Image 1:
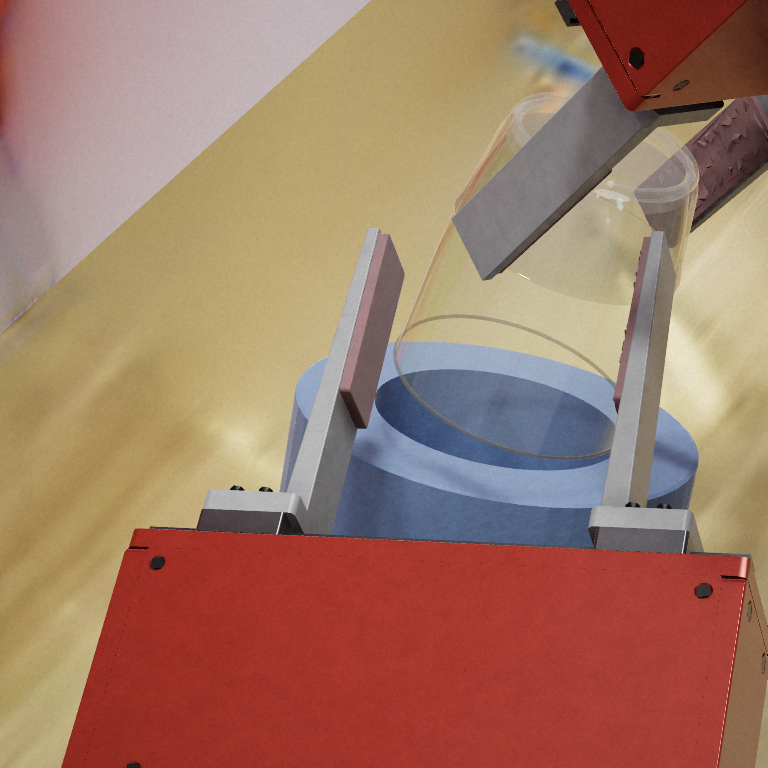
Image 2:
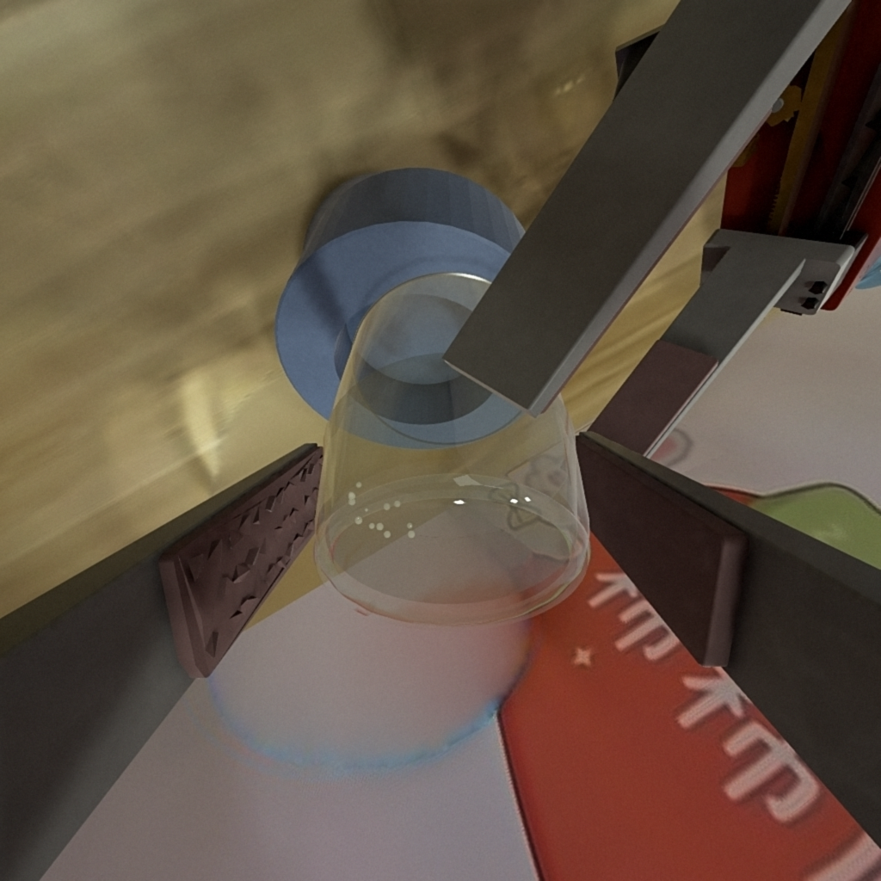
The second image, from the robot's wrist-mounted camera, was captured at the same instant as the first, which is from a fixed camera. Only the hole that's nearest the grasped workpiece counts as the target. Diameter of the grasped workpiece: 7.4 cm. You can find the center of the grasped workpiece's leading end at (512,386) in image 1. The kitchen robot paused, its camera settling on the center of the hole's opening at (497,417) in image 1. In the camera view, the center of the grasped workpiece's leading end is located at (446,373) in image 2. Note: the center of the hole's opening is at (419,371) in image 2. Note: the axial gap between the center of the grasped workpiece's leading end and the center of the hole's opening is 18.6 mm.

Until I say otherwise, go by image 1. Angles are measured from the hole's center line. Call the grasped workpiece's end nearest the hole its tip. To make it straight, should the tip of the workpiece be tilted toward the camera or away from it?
The tip should be tilted 9° toward the camera.
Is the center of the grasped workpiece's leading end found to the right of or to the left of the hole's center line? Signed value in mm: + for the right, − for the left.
2.4
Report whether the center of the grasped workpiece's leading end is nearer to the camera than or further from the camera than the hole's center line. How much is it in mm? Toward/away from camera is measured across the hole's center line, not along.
Nearer, 19.9 mm
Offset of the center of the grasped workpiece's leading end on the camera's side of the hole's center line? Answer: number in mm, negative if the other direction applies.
19.9
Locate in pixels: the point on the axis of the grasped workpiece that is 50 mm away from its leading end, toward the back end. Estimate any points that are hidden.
(566,244)
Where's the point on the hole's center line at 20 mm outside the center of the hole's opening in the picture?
(509,357)
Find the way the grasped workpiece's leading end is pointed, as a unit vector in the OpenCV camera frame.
[-0.29, 0.82, 0.50]
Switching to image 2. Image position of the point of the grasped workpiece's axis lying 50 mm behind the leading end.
(448,461)
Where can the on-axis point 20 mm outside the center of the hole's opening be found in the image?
(417,403)
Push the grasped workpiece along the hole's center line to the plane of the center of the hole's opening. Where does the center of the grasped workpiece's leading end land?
(446,343)
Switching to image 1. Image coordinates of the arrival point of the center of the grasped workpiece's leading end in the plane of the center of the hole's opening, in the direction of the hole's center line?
(501,443)
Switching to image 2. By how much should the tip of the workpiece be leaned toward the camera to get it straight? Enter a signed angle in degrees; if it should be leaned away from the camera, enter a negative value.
12°
